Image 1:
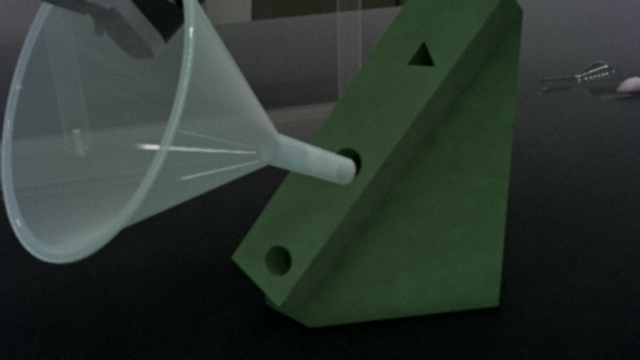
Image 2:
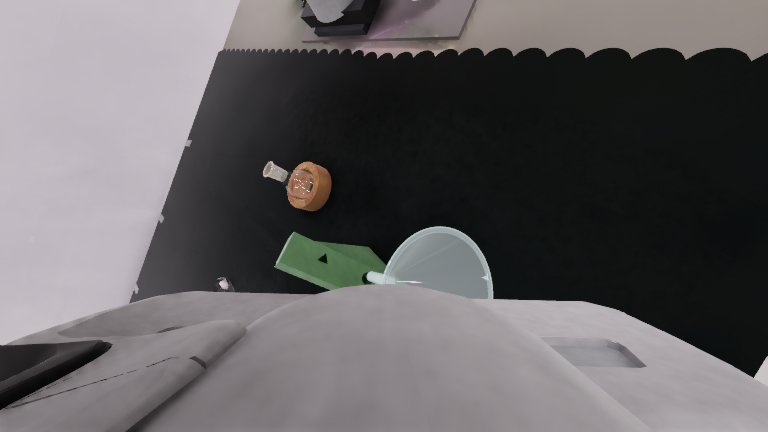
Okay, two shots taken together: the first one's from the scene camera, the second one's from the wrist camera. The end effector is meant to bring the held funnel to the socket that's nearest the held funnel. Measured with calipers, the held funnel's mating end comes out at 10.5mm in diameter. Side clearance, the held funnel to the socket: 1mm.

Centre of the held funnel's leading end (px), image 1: [345, 171]
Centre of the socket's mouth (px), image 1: [346, 163]
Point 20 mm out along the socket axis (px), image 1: [322, 159]
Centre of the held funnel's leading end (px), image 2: [371, 276]
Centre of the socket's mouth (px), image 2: [367, 278]
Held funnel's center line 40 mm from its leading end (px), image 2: [390, 282]
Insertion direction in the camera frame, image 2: [-0.51, 0.33, 0.79]
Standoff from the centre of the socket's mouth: 3.2 mm
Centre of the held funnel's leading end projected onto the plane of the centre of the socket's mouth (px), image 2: [369, 276]
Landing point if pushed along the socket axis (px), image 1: [348, 172]
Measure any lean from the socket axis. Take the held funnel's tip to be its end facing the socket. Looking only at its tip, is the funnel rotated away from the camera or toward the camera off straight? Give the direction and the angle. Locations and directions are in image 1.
Toward the camera, 15°
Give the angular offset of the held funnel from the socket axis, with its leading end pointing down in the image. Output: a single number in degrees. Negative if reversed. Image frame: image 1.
5
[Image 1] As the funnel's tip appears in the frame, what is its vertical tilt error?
Tip tilted down
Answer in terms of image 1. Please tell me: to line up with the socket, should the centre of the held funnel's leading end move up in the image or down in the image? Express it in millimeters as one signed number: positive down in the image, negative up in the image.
-3.0
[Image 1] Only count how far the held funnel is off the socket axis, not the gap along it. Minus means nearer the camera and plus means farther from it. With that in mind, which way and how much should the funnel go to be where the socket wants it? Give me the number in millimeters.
+1.5 mm
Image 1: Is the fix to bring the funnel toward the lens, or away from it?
Away from the lens, 1.5 mm.
